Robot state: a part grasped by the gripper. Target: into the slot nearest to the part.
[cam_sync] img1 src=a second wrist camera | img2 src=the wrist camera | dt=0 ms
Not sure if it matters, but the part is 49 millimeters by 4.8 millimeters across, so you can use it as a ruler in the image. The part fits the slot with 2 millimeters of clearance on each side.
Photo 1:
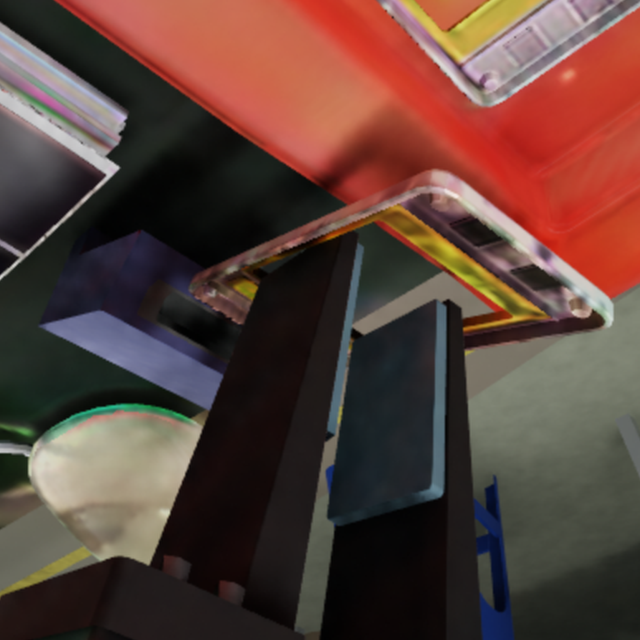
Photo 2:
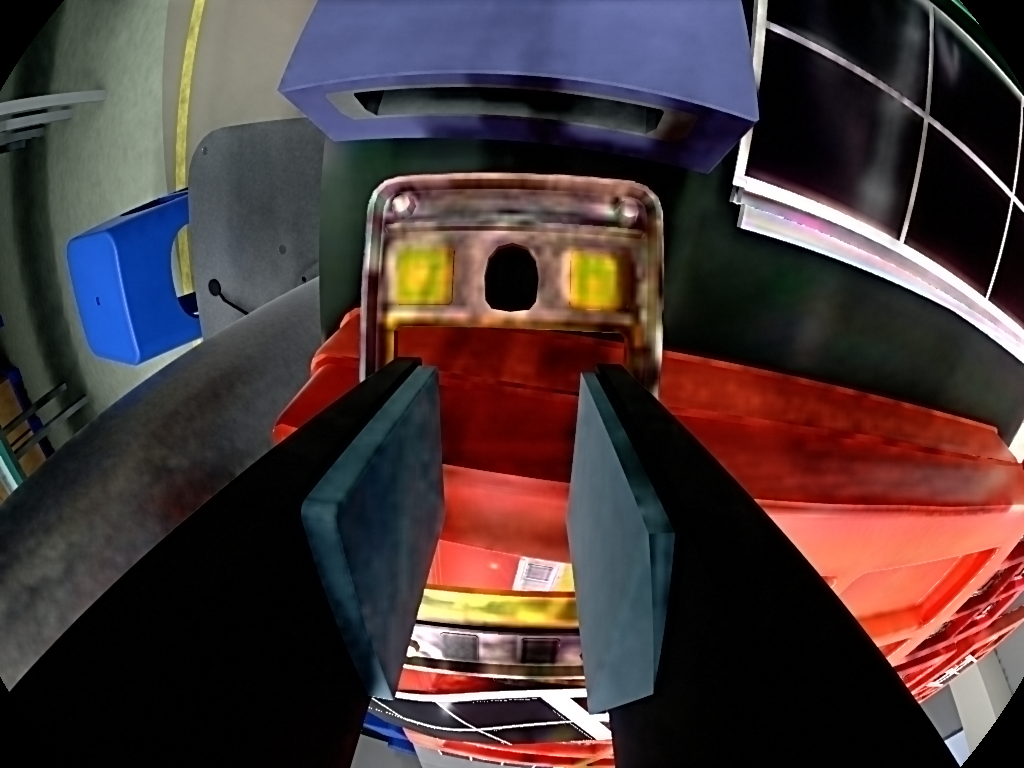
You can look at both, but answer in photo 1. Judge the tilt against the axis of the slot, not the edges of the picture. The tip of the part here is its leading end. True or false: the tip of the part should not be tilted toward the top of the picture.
False

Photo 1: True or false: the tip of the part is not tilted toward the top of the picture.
True

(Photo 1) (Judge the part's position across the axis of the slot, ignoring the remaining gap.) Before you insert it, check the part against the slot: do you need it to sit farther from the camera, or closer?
Farther

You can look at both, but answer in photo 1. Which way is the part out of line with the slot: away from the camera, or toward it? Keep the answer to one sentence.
It is out of line toward the camera.

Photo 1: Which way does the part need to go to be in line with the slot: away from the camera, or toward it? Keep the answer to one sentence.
It needs to go away from the camera.

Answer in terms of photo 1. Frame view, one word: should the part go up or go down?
down

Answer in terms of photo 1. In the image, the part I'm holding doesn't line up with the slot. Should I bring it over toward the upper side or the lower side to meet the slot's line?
lower

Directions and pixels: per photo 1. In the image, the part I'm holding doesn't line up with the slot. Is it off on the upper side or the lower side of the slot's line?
upper

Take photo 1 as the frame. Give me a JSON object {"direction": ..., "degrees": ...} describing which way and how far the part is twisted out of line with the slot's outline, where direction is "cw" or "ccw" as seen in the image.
{"direction": "cw", "degrees": 3}

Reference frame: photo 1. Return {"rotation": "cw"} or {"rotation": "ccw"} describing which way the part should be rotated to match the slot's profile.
{"rotation": "ccw"}

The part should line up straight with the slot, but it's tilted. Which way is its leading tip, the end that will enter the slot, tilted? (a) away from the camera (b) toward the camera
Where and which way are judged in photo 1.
a
